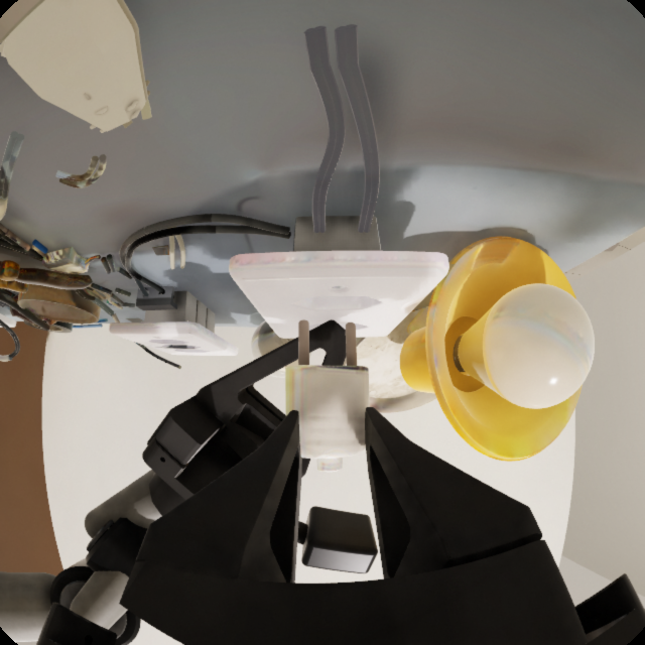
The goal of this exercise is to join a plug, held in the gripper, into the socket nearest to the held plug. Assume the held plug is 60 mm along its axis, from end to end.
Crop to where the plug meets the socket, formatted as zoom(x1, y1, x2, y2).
zoom(180, 250, 440, 510)
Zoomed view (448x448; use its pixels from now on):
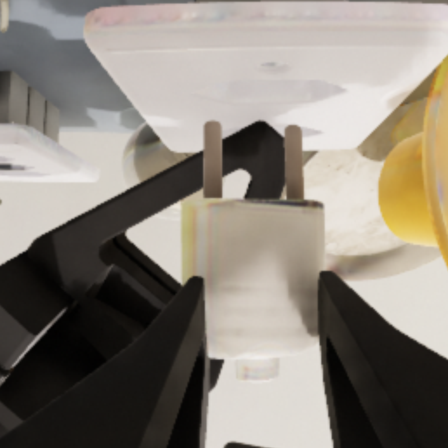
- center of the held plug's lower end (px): (253, 123)
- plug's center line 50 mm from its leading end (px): (257, 336)
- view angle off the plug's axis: 76°
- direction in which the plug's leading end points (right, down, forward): [-0.01, -0.97, 0.24]
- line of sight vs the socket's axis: 73°
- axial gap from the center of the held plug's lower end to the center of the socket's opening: 8.4 mm
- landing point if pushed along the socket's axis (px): (252, 89)

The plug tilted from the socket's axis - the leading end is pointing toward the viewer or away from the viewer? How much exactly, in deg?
0°

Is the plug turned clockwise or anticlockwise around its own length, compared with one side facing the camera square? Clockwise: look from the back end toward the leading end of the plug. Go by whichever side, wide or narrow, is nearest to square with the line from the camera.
clockwise

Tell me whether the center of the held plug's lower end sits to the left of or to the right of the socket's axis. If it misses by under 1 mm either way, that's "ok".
left

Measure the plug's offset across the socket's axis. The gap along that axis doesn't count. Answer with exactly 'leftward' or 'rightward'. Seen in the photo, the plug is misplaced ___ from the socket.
leftward

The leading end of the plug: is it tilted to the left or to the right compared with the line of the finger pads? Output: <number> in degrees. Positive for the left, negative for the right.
-1

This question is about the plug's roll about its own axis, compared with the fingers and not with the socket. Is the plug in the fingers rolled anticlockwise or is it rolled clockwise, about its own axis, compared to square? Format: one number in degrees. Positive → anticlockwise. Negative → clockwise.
-16

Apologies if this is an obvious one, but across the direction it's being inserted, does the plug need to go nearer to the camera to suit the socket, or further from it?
further
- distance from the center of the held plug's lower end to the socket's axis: 5.5 mm
